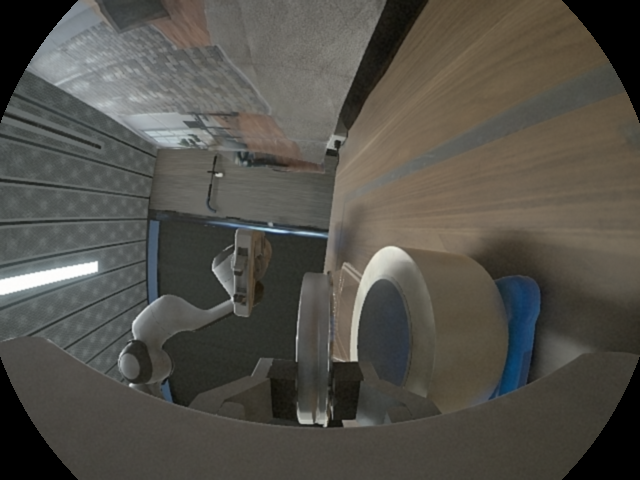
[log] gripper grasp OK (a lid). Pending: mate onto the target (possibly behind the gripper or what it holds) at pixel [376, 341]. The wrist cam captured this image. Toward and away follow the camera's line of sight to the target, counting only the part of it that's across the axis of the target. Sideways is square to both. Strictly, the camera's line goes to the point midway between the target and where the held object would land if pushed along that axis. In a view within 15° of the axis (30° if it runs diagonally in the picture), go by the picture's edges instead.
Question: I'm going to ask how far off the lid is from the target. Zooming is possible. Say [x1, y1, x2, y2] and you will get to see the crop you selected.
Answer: [180, 100, 560, 480]
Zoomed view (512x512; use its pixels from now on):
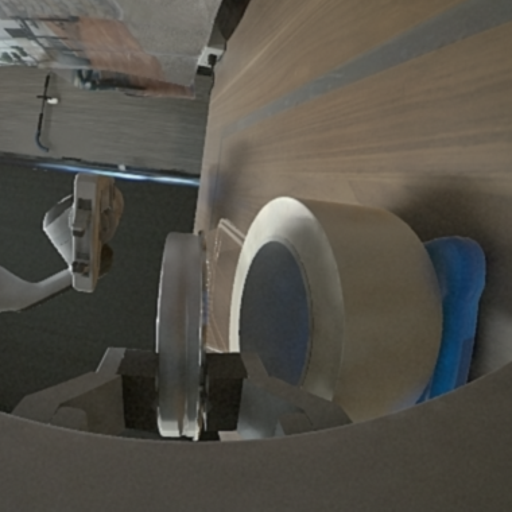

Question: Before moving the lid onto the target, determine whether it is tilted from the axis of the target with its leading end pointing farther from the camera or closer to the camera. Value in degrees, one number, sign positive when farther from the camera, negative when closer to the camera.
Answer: -8

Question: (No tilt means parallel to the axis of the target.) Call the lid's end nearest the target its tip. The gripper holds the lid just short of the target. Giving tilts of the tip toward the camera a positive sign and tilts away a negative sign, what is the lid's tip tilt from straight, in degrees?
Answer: +8°

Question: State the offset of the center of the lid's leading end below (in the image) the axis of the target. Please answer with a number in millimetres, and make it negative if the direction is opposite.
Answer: 4.5

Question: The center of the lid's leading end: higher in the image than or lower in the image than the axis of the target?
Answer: Lower

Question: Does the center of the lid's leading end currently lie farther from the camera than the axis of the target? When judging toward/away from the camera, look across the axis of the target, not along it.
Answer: No

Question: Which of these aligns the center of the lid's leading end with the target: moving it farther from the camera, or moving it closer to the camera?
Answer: Farther

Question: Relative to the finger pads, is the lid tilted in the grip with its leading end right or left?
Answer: Right

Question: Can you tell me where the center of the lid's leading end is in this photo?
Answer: [199, 335]

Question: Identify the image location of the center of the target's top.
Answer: [265, 325]

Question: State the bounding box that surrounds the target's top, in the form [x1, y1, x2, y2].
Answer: [228, 195, 340, 454]

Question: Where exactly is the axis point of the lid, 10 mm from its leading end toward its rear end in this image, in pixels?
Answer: [174, 334]

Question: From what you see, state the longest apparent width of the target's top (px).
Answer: 259 px

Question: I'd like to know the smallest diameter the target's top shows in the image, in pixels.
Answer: 111 px

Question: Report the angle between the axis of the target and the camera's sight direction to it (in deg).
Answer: 67°

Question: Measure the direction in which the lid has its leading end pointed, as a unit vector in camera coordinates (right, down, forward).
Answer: [1.00, 0.04, 0.01]

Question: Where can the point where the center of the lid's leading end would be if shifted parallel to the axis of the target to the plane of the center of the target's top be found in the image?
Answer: [270, 335]

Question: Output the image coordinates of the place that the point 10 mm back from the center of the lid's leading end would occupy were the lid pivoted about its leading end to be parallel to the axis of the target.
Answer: [175, 334]
